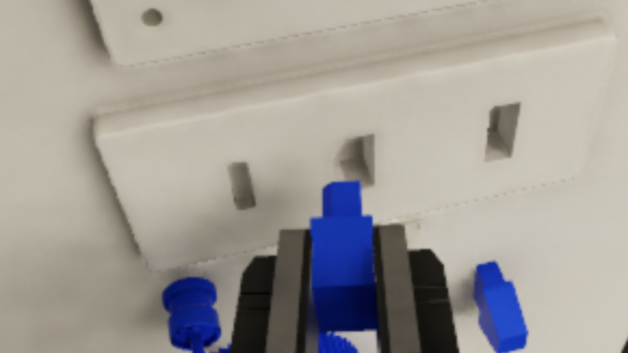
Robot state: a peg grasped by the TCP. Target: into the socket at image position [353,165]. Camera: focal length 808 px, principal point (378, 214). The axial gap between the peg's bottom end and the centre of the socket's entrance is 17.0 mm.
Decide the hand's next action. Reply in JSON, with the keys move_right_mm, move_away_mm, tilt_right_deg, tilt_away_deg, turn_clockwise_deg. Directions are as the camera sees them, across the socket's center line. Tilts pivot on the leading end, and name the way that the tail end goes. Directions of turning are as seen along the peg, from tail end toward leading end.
{"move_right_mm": 5.0, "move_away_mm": 9.2, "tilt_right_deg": 14, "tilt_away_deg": -4, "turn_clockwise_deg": 0}
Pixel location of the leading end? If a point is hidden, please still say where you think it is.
(342, 203)
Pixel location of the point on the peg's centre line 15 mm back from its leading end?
(344, 264)
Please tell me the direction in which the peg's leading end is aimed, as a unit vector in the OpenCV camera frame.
[-0.04, -0.84, 0.54]
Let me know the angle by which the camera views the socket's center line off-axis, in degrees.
49
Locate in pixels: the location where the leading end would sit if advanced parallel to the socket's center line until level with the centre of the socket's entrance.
(325, 147)
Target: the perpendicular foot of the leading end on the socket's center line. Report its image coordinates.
(372, 220)
